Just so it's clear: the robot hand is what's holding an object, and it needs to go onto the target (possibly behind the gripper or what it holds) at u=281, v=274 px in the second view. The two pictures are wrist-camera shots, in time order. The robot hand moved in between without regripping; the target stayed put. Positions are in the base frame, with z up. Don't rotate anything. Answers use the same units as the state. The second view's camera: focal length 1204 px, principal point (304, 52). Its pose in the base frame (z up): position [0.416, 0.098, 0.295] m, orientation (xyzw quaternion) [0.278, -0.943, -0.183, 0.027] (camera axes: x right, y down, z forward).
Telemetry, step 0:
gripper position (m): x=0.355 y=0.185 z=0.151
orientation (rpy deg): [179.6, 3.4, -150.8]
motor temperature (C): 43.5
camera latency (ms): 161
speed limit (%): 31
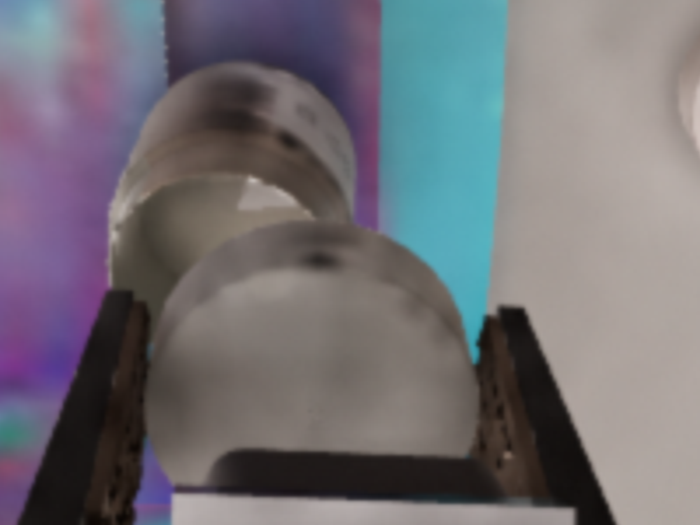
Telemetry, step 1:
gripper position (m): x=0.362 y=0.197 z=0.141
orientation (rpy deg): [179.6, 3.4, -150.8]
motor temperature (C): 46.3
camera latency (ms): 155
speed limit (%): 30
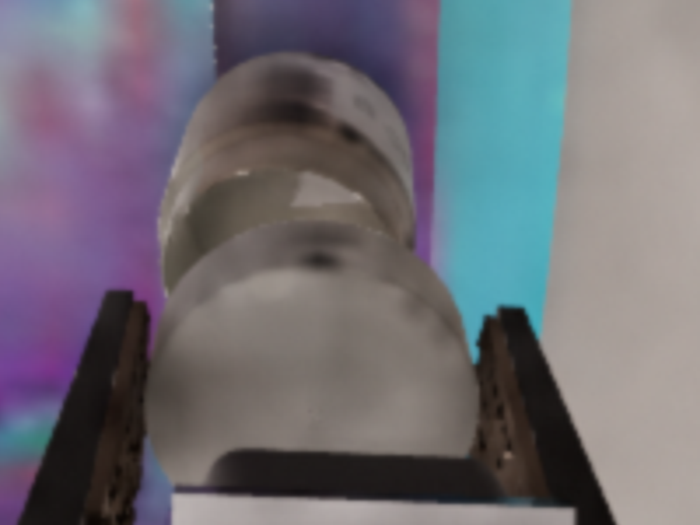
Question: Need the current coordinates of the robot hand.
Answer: x=0.362 y=0.197 z=0.141
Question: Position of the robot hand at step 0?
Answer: x=0.355 y=0.185 z=0.151
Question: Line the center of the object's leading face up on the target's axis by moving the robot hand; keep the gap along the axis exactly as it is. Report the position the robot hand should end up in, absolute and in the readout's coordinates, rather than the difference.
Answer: x=0.365 y=0.204 z=0.141
